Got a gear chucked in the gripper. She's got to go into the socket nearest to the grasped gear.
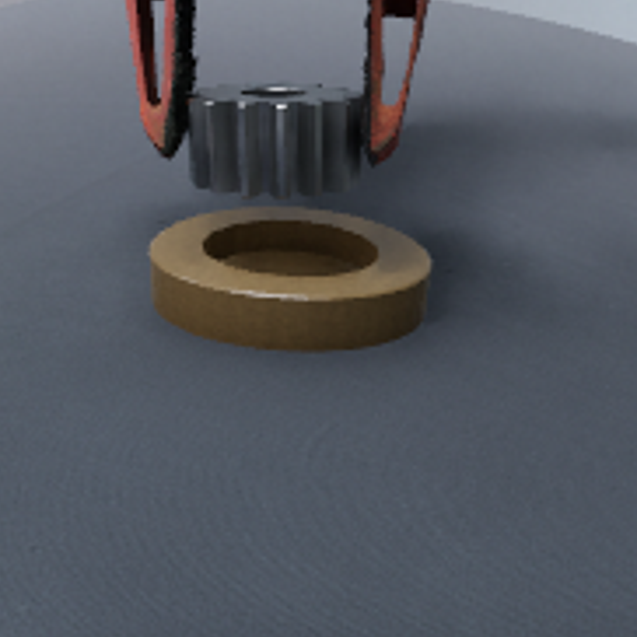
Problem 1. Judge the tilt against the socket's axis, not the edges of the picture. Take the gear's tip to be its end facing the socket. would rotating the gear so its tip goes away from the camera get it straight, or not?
yes
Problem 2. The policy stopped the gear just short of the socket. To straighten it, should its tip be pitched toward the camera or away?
Its tip should be pitched away from the camera.
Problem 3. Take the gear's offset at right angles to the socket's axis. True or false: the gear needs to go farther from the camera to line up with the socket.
True
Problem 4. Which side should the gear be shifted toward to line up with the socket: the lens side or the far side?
the far side
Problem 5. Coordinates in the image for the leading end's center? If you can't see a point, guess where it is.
[276, 180]
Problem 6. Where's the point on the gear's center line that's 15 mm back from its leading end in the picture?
[275, 128]
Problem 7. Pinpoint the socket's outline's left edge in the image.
[201, 243]
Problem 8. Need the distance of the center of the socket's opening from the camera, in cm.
30.3 cm
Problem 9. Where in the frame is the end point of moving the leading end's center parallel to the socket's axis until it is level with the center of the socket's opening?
[274, 258]
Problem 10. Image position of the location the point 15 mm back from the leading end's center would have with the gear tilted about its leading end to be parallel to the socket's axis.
[277, 129]
